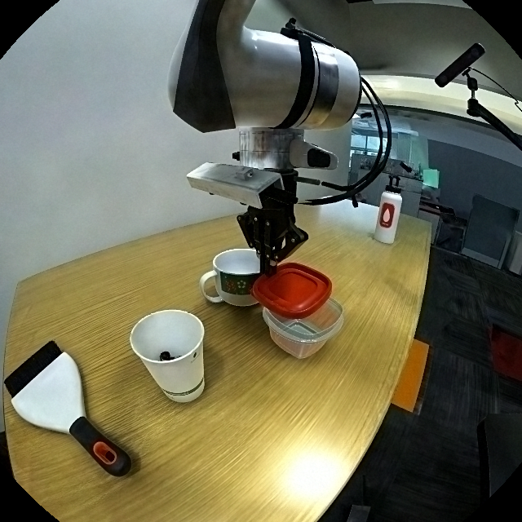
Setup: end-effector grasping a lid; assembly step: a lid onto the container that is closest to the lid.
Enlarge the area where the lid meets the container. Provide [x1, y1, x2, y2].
[220, 250, 410, 440]
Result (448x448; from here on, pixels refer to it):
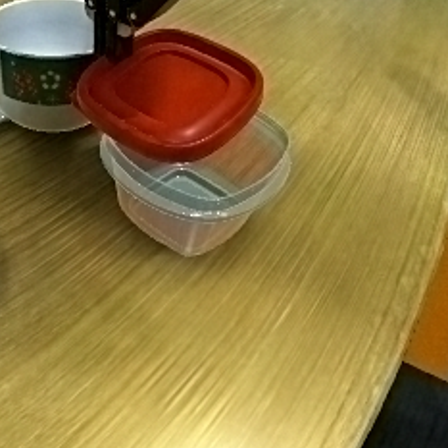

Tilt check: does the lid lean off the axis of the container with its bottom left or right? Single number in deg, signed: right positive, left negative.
4

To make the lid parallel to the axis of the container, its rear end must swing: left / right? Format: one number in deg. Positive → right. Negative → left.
4

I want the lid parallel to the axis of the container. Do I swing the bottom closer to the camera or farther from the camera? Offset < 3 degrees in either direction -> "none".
Closer

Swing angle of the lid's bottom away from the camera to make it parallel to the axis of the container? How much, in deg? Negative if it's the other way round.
-8

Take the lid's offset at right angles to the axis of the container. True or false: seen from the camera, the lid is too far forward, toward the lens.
False
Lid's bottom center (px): [167, 94]
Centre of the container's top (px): [200, 133]
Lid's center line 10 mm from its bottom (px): [168, 83]
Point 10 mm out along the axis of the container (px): [203, 121]
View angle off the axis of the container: 54 degrees
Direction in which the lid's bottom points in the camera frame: [0.07, 0.84, 0.55]
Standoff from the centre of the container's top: 12 mm
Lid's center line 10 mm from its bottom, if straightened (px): [169, 81]
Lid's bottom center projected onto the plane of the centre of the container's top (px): [166, 108]
